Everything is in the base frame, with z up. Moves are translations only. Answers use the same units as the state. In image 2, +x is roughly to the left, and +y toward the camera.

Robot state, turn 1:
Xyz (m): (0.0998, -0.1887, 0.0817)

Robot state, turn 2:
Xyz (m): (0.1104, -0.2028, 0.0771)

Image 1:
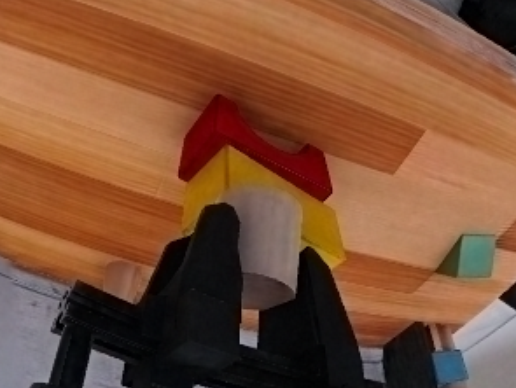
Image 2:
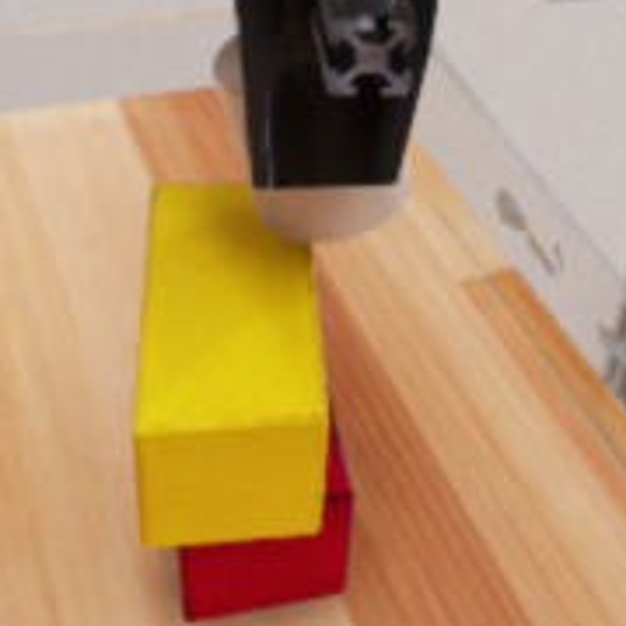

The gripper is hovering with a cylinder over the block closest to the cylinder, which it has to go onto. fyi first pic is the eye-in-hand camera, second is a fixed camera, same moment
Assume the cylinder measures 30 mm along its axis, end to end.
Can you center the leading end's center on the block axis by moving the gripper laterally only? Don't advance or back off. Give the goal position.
(0.1262, -0.1806, 0.0771)
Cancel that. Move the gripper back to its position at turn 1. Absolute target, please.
(0.0998, -0.1887, 0.0817)
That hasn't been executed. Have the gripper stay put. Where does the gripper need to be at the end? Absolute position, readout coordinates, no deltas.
(0.1104, -0.2028, 0.0771)
